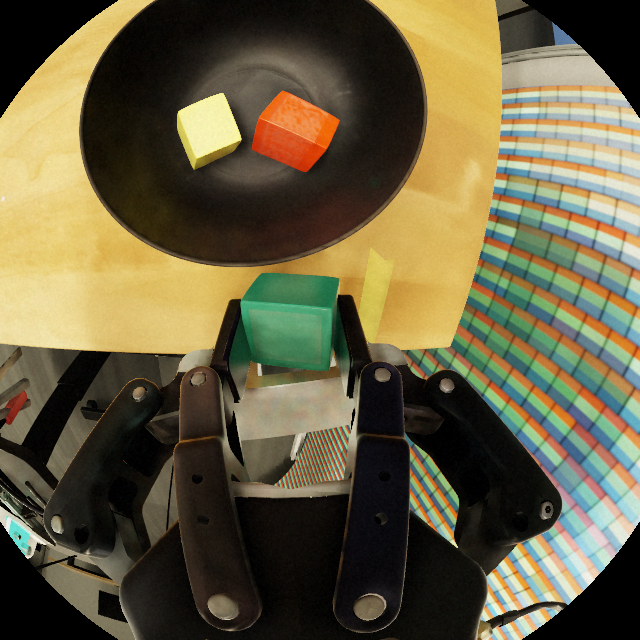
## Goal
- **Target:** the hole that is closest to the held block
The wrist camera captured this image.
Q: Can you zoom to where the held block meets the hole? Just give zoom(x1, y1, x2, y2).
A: zoom(210, 270, 390, 450)
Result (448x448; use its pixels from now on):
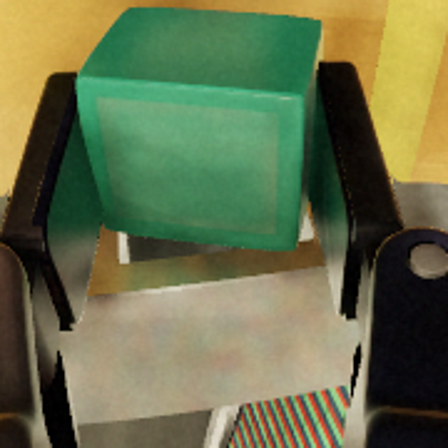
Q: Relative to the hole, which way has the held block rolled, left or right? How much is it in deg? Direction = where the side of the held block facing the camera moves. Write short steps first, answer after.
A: Across its leading end, its midline runs from [120, 192] to [309, 212]
Matched to the hole, that would run from [117, 213] to [306, 190]
So it's rolled about 19° left
Answer: 19° left
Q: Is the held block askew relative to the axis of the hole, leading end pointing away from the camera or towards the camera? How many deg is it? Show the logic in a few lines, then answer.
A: If it were straight, the held block would be seen about 56° from end-on
It's seen about 46° from end-on
Its back end leans 56 - 46 = 10° towards the camera, so its leading end points away from the camera
Answer: 10° away
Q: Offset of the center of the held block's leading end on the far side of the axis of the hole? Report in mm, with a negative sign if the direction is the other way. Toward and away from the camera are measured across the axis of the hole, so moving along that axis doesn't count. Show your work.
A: Leading end at [213, 202], hole at [213, 211]
Gap along the axis ≈ 4.4 mm
Pushed straight in, it lands at [214, 221]
Its miss has a component of 10.0 px towards the camera
Scale that way ≈ 3.03 px/mm
Offset = 10.0 / 3.03 = 3.3 mm
Answer: -3.3
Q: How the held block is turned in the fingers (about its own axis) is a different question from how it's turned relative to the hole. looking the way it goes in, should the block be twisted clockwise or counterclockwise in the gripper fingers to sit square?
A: counterclockwise
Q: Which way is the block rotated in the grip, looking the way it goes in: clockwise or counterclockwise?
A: clockwise
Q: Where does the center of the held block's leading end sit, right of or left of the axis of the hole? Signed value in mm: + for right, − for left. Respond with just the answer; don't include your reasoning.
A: 0.1
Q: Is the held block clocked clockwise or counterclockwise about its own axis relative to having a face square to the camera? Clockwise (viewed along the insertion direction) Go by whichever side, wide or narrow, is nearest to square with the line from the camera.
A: Clockwise
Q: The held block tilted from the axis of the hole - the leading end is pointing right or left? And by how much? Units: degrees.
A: 1° left
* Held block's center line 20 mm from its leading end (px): [210, 114]
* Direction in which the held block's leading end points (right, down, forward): [-0.04, 0.80, 0.60]
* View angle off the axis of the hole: 55°
